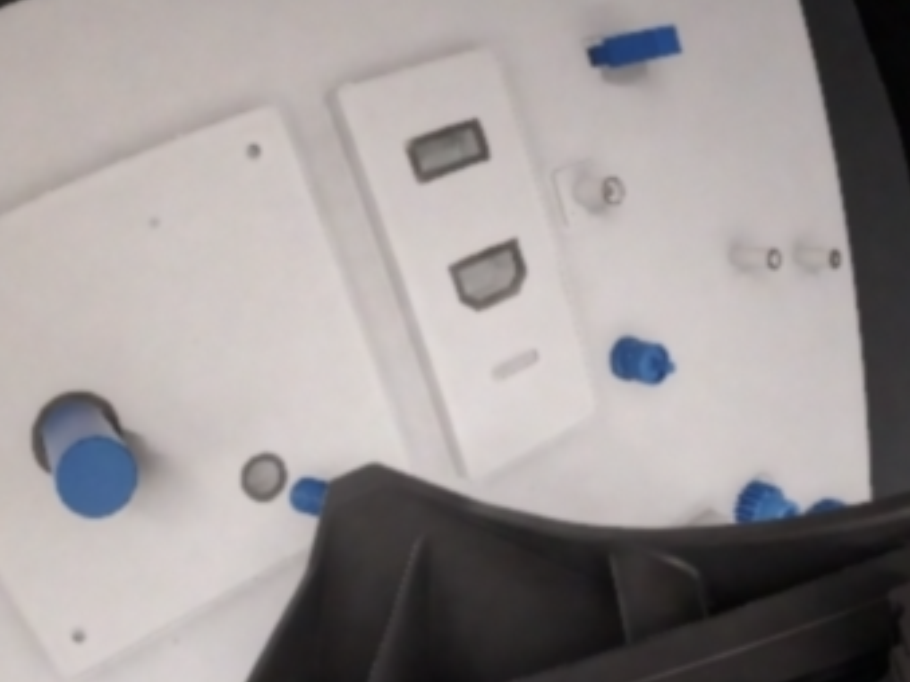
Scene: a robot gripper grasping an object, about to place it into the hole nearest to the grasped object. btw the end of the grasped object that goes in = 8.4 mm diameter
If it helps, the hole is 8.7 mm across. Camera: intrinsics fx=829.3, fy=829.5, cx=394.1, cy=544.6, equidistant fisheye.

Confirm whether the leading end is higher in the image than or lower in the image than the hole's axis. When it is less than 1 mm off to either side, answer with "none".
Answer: higher
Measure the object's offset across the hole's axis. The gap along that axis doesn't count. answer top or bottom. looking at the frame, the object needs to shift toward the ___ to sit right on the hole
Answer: bottom
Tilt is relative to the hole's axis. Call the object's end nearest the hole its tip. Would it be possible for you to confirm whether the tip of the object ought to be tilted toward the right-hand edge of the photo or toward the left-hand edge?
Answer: It ought to be tilted toward the right-hand edge.
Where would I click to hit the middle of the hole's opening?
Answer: [264, 477]
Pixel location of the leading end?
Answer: [303, 494]
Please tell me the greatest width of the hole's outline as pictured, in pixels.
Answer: 35
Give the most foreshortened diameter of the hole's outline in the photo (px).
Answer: 31
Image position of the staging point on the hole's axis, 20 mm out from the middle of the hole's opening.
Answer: [290, 498]
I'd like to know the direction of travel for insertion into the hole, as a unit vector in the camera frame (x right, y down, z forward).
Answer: [-0.45, -0.31, 0.84]
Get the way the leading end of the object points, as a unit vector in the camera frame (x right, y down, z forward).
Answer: [-0.69, -0.20, 0.70]
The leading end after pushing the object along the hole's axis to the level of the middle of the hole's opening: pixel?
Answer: [271, 470]
